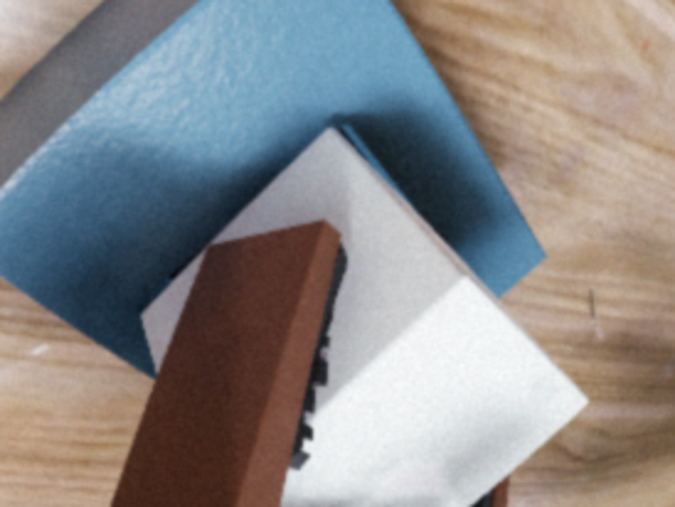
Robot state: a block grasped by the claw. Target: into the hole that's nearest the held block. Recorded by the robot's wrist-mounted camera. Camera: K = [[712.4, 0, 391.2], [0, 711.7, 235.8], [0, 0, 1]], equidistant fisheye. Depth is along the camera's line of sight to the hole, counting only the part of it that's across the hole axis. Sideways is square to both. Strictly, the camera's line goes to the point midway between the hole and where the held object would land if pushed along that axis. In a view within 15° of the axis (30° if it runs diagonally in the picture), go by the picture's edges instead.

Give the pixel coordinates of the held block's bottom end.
(311, 284)

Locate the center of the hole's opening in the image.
(312, 288)

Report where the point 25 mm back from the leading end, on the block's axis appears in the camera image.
(357, 359)

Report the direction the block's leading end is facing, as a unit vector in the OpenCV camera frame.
[-0.43, -0.52, 0.74]

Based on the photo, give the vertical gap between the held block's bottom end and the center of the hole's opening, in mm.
3.3

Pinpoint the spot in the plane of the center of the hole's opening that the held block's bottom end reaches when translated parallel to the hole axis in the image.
(305, 275)

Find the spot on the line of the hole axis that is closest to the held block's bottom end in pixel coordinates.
(318, 297)

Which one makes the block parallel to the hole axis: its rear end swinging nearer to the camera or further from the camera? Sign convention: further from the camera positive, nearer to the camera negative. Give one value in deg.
1

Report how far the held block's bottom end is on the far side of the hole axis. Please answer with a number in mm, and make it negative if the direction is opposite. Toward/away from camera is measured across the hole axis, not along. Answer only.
-4.3

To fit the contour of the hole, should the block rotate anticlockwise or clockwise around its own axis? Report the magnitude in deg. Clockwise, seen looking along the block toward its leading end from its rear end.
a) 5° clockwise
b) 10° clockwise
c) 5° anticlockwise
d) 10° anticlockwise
a

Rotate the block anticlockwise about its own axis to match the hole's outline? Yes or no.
No

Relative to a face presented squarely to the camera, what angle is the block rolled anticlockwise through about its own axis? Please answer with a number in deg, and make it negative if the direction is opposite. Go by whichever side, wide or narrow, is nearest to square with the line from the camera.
16
